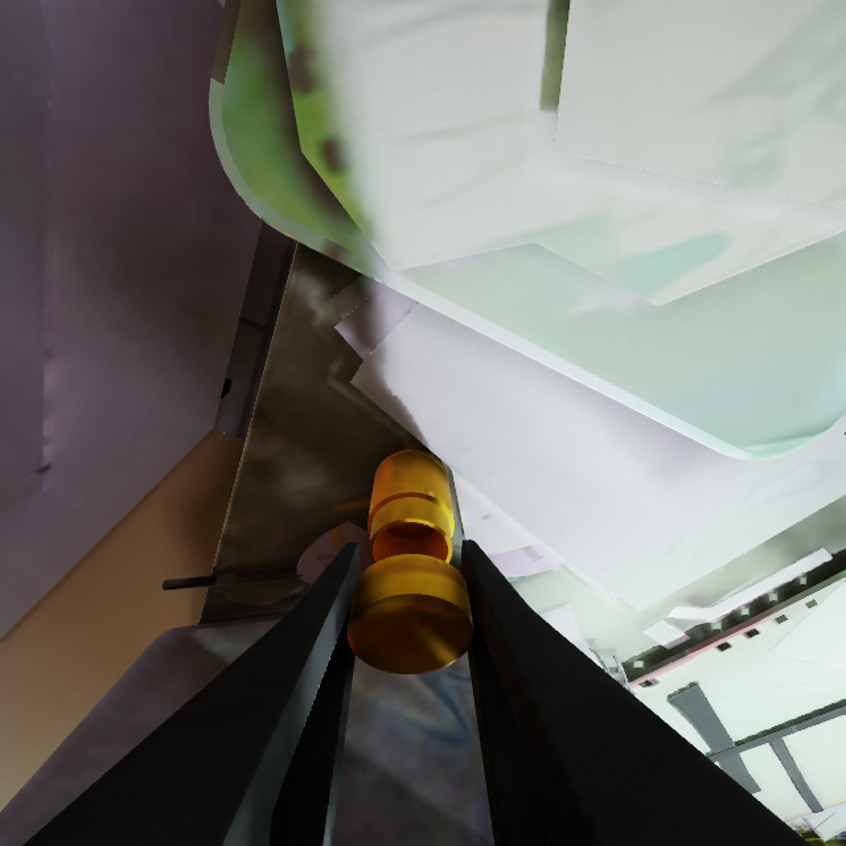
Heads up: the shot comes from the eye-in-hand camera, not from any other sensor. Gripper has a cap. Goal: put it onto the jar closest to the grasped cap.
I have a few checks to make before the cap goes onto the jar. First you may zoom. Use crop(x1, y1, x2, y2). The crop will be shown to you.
crop(270, 480, 510, 720)
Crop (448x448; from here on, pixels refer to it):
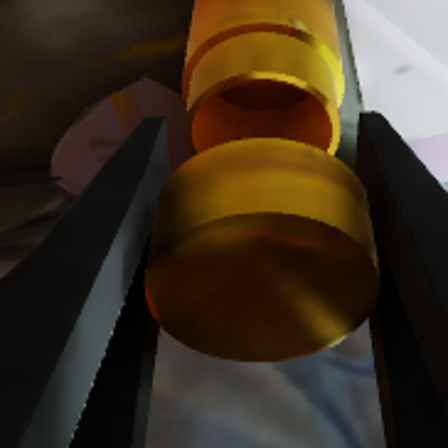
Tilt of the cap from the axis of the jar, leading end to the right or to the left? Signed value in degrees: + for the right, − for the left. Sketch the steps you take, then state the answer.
Leading end at (262, 216)
10 mm back along its center line: (262, 286)
If it were straight, that would be at (261, 286)
The difference has a component of 1.2 px to the right
At about 8.24 px/mm, that's 1.2 / 8.24 = 0.1 mm
Its rear end leans asin(0.1 / 10) = 1° that way, so its leading end points to the left
So: -1
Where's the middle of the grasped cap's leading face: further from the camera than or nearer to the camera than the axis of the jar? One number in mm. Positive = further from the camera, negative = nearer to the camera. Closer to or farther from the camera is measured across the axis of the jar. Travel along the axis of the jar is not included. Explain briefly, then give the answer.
Leading end at (262, 216), jar at (262, 133)
Gap along the axis ≈ 17.4 mm
Pushed straight on, it lands at (263, 122)
Its miss has a component of 11.5 px nearer to the camera
Scale that way ≈ 4.81 px/mm
Offset = 11.5 / 4.81 = 2.4 mm
So: -2.4
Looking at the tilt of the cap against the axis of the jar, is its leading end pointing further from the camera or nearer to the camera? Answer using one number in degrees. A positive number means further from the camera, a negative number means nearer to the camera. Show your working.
If it were straight, the cap would be seen about 51° from end-on
It's seen about 51° from end-on
Its rear end leans 51 - 51 = 0°
So: 0
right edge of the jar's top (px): (341, 134)
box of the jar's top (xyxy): [184, 72, 339, 189]
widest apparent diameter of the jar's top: 156 px
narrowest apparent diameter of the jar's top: 116 px
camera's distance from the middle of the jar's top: 12.0 cm
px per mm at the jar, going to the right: 6.4
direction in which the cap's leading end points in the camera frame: [-0.03, -0.45, 0.89]
